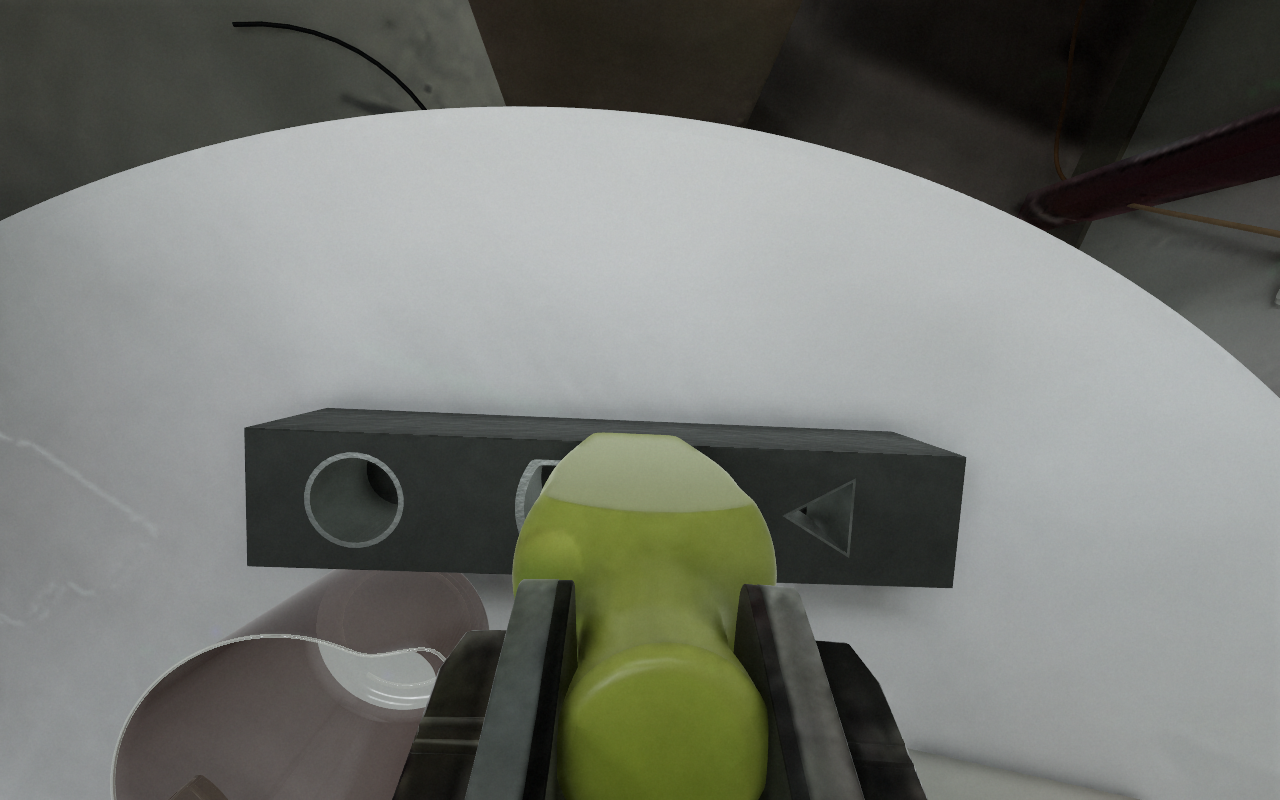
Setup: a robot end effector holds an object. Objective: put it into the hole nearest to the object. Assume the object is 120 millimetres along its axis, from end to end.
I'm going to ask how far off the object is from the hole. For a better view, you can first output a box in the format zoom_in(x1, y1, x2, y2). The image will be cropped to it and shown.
zoom_in(360, 210, 950, 800)
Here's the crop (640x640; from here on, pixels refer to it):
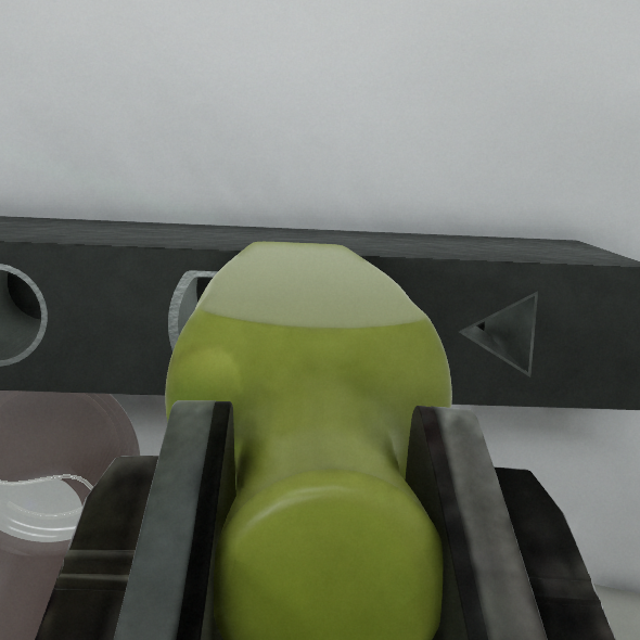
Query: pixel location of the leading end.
(296, 282)
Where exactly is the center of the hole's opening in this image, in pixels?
(255, 324)
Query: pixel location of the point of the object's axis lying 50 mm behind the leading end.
(303, 341)
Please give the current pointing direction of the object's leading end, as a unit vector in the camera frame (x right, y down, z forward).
[-0.04, -0.11, 0.99]
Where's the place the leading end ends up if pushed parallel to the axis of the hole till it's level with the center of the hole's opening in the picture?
(296, 281)
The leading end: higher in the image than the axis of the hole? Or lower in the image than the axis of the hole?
higher
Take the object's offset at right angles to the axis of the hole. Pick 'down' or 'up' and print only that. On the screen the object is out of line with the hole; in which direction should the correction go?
down
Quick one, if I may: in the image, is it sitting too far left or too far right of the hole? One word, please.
right
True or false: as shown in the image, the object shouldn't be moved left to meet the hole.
False
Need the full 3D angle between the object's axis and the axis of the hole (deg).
0.2°
